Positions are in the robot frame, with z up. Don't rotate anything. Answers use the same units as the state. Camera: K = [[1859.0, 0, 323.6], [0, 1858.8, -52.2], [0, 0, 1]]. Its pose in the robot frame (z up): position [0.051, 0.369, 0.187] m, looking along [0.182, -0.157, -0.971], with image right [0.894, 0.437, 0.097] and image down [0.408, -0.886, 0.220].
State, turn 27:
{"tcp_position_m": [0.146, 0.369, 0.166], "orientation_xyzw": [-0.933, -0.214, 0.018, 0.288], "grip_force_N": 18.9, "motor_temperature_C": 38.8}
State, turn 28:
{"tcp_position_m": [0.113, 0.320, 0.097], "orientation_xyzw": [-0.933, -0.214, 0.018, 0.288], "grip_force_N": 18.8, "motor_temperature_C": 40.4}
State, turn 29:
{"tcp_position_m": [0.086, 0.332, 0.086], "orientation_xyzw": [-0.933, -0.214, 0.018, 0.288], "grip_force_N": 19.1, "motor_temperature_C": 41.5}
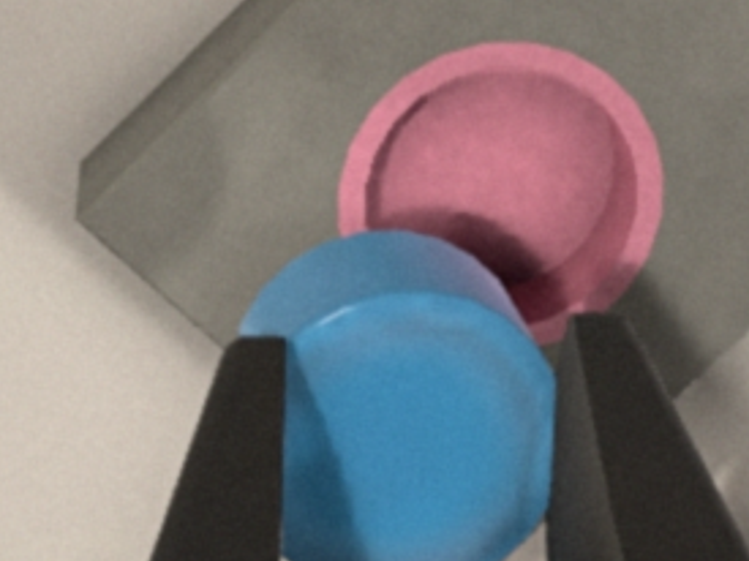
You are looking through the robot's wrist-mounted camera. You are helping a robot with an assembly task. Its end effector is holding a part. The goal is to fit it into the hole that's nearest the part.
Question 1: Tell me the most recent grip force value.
19.1 N
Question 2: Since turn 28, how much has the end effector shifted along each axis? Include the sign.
[-0.027, 0.012, -0.011]
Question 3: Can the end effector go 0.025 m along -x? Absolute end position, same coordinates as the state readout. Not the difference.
[0.061, 0.332, 0.086]
